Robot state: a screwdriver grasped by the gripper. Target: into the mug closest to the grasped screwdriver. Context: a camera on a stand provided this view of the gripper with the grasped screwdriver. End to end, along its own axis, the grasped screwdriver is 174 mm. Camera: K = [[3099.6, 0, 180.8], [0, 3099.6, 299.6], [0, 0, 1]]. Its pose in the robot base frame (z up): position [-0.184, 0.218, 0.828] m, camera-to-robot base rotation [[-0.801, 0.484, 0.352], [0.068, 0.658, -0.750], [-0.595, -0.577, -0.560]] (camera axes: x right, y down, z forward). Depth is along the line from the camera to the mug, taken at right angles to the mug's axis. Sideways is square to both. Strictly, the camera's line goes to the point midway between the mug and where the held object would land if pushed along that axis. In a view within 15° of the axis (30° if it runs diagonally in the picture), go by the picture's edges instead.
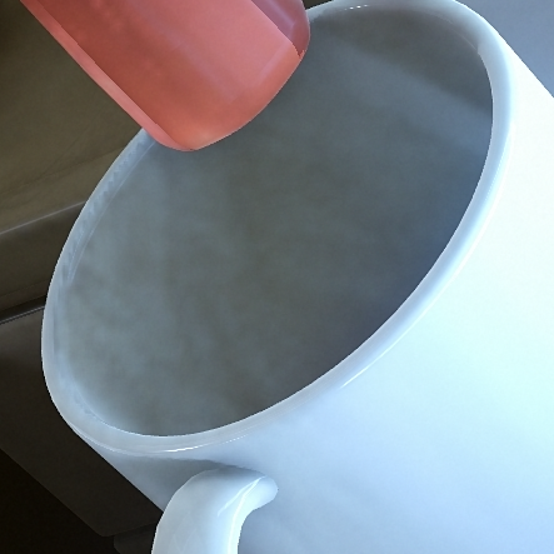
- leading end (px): (243, 83)
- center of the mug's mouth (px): (265, 212)
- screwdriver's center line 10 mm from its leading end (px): (202, 42)
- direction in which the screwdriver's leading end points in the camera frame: [0.66, 0.63, 0.40]
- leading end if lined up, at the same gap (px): (236, 182)
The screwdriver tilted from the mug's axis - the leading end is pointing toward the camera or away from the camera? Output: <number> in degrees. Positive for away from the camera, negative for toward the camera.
-11
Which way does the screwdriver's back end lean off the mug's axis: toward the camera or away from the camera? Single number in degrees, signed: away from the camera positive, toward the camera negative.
+11
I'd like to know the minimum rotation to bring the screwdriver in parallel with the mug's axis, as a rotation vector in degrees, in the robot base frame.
[-9, -5, 0]
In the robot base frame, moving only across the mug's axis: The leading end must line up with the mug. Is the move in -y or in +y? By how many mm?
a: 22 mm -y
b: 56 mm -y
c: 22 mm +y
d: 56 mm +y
c
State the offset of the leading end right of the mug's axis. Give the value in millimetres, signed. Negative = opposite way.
+12
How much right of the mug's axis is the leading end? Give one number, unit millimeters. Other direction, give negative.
+12
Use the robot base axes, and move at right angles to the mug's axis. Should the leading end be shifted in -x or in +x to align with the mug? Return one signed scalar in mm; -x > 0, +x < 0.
-4
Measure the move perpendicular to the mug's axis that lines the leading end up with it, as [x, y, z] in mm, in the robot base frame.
[3.7, 22.3, 0.0]
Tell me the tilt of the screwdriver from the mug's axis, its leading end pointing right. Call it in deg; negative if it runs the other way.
+1
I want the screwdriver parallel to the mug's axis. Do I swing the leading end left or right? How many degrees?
left, 1°
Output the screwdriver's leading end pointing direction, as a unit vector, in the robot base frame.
[-0.09, 0.16, -0.98]
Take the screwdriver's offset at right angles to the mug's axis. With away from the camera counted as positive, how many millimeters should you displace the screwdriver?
-19 mm
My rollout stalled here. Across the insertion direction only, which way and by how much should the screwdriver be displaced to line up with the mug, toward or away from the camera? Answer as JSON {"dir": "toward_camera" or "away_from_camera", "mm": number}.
{"dir": "toward_camera", "mm": 19}
